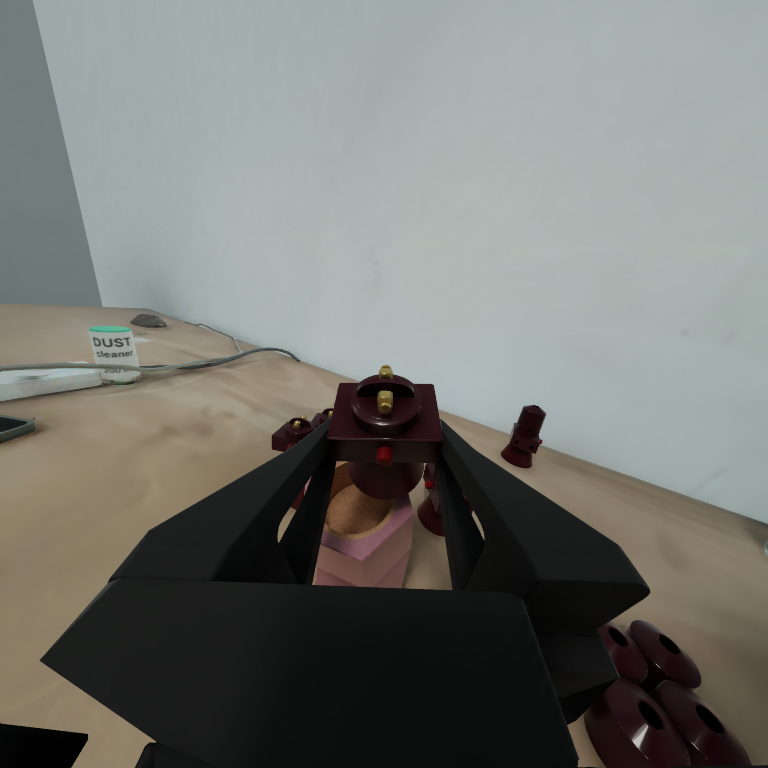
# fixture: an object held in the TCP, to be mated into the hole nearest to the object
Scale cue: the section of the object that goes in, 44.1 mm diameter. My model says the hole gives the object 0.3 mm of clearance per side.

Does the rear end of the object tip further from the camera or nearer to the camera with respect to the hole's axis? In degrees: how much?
nearer, 8°
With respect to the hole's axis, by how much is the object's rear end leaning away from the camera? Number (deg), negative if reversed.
-8
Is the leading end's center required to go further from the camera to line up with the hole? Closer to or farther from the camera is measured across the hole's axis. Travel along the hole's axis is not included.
no
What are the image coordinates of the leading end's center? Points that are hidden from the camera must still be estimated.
[385, 460]
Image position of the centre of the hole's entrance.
[355, 492]
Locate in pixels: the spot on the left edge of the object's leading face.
[347, 466]
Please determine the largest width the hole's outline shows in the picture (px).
80 px
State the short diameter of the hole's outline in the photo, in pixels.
71 px
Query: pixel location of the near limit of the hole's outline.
[358, 533]
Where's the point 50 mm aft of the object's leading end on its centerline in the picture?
[385, 403]
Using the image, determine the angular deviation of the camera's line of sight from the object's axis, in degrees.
29°
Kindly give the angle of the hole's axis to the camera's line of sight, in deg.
31°
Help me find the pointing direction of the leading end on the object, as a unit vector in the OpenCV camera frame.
[0.01, 0.72, 0.69]
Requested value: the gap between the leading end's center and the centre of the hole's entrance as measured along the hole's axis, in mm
15.7 mm
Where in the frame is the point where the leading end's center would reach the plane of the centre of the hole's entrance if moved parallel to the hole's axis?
[386, 476]
